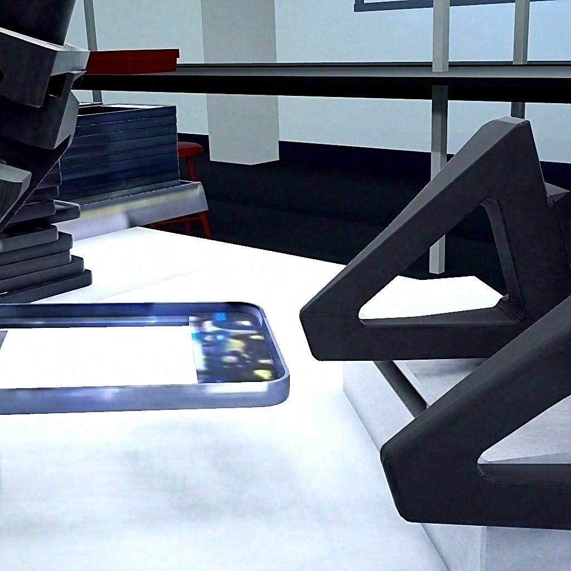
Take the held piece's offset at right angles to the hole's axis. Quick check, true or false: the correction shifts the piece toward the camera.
True
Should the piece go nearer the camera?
Yes
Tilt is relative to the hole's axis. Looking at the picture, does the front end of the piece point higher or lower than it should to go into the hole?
lower
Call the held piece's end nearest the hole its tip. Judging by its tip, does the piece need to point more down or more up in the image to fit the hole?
up
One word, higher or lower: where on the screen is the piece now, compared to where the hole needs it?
higher
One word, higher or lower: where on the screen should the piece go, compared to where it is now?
lower
